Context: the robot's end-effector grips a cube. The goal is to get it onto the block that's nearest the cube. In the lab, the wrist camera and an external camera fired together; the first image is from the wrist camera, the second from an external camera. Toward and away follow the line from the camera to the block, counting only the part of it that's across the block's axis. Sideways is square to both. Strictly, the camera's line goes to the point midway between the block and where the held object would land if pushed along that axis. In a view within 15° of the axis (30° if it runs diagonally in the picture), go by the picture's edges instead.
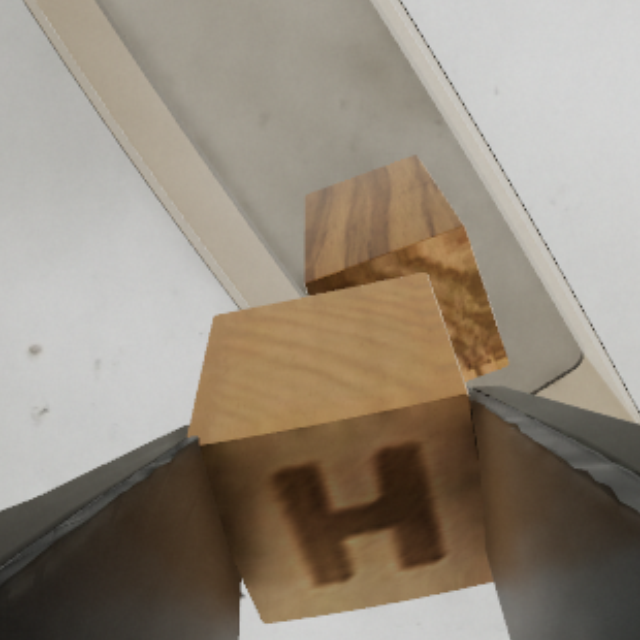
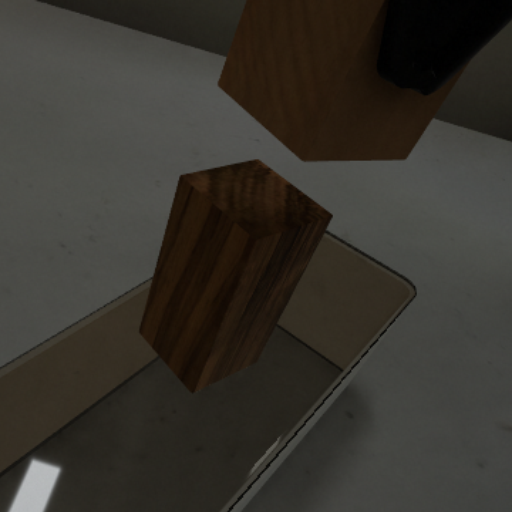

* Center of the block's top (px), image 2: (257, 194)
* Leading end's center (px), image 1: (341, 383)
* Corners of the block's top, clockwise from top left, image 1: (302, 283), (465, 224), (511, 366), (361, 420)
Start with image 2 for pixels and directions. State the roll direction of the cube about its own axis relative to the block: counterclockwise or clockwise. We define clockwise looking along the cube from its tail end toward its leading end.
Clockwise
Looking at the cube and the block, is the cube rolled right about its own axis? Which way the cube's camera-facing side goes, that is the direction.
No
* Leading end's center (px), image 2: (310, 123)
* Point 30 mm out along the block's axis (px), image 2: (304, 74)
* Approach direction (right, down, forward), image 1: [-0.11, -0.28, 0.95]
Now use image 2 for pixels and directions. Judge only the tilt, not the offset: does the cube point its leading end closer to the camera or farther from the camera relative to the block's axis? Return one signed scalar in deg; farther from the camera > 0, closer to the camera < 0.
-2
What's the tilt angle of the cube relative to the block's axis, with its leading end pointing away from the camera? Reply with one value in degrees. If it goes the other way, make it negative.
-2
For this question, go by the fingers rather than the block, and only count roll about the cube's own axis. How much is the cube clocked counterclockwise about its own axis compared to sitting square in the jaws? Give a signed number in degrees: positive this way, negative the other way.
6
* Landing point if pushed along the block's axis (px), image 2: (266, 226)
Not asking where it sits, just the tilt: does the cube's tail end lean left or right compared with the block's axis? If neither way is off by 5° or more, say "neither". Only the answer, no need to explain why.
neither
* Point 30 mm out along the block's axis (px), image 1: (439, 416)
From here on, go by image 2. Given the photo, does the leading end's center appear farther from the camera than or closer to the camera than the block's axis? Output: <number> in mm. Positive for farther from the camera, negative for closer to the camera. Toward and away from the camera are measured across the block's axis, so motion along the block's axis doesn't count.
-12.9
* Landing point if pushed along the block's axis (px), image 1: (334, 311)
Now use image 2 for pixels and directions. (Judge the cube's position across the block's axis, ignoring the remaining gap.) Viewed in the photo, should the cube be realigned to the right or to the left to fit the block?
Left
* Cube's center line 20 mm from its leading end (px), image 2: (362, 16)
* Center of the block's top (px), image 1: (411, 327)
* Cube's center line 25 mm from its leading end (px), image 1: (351, 499)
